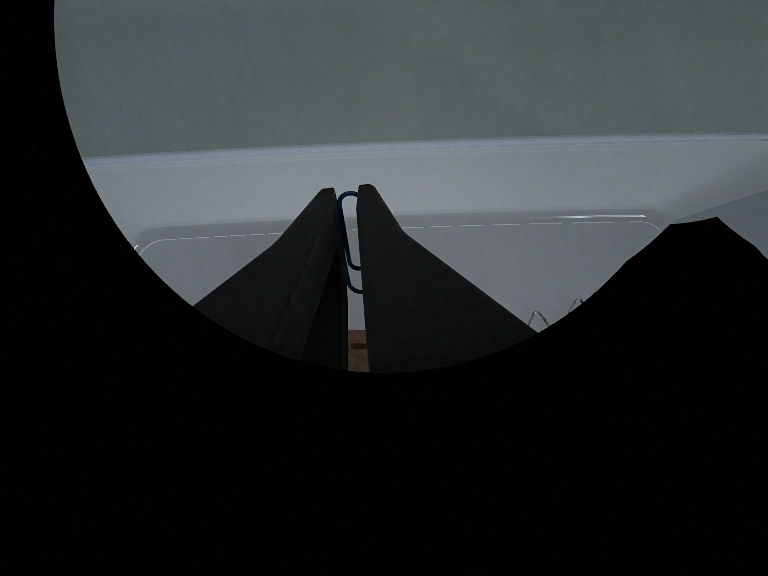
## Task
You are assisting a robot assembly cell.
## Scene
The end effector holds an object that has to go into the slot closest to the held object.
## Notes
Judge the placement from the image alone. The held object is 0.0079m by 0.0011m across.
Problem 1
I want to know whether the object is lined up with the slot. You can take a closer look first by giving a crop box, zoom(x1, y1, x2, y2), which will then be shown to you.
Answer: zoom(250, 130, 500, 380)
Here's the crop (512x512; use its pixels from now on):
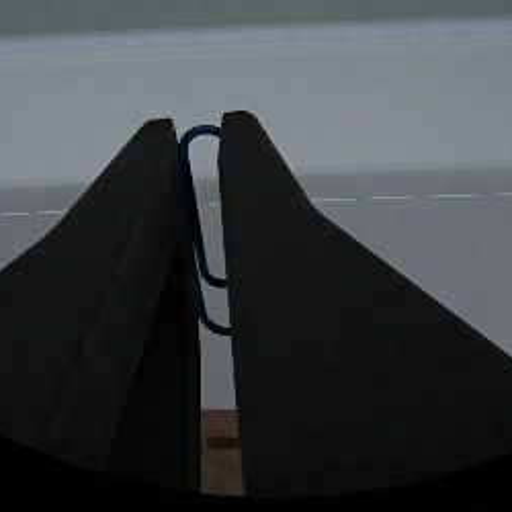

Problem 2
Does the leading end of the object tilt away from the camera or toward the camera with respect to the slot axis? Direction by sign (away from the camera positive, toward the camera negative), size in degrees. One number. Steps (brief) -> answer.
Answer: Leading end at [232, 335]
20 mm back along its center line: [209, 190]
If it were straight, that would be at [225, 187]
The difference has a component of 1.1 px toward the camera
At about 4.3 px/mm, that's 1.1 / 4.3 = 0.3 mm
Its tail end leans asin(0.3 / 20) = 1° that way, so its leading end points away from the camera
So: 1

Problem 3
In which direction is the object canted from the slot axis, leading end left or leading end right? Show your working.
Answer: Leading end at [232, 335]
20 mm back along its center line: [209, 190]
If it were straight, that would be at [225, 187]
The difference has a component of 17.0 px left
At about 9.04 px/mm, that's 17.0 / 9.04 = 1.9 mm
Its tail end leans asin(1.9 / 20) = 5° that way, so its leading end points right
So: Right

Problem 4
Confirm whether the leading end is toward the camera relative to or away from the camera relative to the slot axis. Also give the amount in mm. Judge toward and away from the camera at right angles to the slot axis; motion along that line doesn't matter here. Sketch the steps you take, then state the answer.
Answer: Leading end at [232, 335], slot at [241, 443]
Gap along the axis ≈ 16.6 mm
Pushed straight in, it lands at [237, 441]
Its miss has a component of 2.0 px away from the camera
Scale that way ≈ 5.06 px/mm
Offset = 2.0 / 5.06 = 0.4 mm
So: 0.4 mm away

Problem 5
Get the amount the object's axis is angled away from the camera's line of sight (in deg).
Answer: 54

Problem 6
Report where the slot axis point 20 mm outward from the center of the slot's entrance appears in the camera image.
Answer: [235, 313]

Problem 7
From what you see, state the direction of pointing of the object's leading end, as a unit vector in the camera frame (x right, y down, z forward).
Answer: [0.11, 0.81, 0.58]
